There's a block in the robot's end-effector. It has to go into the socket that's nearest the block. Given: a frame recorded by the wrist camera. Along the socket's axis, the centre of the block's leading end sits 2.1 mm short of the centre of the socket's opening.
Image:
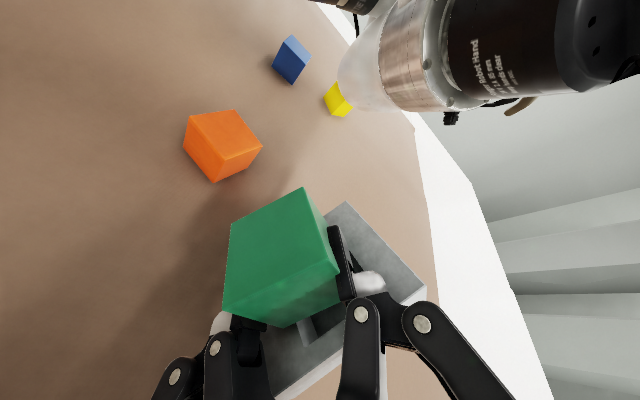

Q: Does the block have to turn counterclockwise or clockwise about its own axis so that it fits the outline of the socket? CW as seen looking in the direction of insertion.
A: Counterclockwise
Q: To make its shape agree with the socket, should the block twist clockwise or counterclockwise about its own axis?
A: Counterclockwise
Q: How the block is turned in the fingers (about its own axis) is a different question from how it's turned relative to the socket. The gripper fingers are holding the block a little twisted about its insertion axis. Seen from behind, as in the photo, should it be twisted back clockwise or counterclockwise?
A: Clockwise
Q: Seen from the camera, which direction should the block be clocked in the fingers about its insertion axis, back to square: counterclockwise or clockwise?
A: clockwise
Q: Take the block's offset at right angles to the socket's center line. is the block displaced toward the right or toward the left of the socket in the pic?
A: toward the left
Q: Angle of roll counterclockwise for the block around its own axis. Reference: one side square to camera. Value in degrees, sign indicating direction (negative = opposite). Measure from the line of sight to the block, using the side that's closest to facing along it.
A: -31
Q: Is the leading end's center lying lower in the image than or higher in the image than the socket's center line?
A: Higher
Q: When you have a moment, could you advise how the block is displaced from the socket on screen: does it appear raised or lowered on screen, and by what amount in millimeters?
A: Raised, 5 mm
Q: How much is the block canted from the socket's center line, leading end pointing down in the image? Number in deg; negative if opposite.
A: 1
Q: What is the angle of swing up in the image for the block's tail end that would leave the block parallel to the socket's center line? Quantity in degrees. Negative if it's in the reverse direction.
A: -1
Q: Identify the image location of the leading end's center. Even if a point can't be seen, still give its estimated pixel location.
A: (310, 272)
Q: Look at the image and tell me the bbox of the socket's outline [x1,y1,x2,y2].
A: [279, 230, 380, 348]
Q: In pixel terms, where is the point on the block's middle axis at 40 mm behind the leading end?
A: (277, 244)
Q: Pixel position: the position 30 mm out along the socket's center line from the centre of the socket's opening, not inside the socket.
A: (301, 262)
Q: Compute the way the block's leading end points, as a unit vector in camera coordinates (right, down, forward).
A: [0.38, 0.62, 0.68]
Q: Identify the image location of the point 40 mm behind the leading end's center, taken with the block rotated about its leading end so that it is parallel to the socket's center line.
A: (276, 246)
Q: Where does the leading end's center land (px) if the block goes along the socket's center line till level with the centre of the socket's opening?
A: (311, 273)
